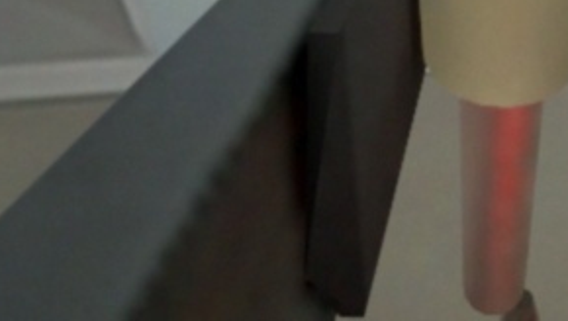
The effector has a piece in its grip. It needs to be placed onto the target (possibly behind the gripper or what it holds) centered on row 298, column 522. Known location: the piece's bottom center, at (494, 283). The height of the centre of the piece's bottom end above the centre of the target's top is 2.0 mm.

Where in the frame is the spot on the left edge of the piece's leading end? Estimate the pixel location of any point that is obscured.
(462, 281)
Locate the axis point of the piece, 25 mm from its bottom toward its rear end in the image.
(497, 213)
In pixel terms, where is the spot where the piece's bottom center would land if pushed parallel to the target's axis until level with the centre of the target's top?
(493, 288)
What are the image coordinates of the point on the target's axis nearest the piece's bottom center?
(523, 293)
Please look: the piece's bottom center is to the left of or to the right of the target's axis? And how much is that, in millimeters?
5.8 mm left
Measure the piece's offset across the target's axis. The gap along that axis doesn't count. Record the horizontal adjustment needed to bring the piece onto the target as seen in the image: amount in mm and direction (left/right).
5.8 mm right
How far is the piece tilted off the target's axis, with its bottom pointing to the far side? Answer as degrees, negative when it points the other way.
1
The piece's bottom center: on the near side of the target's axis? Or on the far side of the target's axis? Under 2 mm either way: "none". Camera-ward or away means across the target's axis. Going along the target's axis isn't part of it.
none
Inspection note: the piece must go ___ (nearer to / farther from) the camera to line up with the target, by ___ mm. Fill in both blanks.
Nearer to, 1.6 mm
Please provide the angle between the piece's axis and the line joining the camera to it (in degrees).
26
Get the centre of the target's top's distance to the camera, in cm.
14.5 cm
